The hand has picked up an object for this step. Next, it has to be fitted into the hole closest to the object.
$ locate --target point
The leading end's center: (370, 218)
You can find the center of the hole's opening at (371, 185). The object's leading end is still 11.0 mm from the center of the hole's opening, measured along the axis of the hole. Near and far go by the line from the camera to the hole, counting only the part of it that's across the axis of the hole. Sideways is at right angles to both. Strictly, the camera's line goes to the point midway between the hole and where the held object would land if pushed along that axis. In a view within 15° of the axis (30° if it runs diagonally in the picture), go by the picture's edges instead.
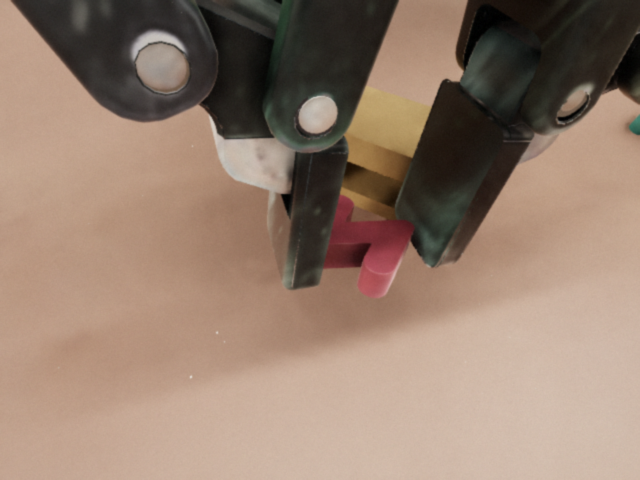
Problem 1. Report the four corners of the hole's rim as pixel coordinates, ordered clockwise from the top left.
(334, 156), (417, 187), (407, 213), (330, 182)
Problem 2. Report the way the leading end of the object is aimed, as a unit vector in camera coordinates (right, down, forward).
[0.42, -0.57, 0.70]
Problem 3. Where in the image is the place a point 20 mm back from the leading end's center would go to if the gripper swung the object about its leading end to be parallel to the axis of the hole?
(339, 266)
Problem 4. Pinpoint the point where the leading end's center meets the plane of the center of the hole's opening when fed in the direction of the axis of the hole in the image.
(384, 197)
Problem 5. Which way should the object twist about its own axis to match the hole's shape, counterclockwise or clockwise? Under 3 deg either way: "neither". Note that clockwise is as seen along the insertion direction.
neither
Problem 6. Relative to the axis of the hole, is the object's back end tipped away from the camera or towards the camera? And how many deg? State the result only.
Towards, 3 deg
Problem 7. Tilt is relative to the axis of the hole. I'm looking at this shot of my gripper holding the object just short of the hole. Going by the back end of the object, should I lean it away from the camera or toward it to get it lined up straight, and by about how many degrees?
Away from the camera, 3°
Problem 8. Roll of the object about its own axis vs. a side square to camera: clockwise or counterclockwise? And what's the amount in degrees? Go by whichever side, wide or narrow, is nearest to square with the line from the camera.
Counterclockwise, 14 deg
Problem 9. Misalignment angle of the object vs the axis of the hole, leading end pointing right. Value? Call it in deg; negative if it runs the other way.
-1
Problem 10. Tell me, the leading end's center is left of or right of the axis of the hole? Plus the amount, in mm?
Right, 5.1 mm
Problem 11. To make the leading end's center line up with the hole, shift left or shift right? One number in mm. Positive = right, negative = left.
-5.1
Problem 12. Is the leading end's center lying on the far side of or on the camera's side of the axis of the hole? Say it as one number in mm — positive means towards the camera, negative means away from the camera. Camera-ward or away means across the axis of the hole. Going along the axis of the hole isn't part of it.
-0.8
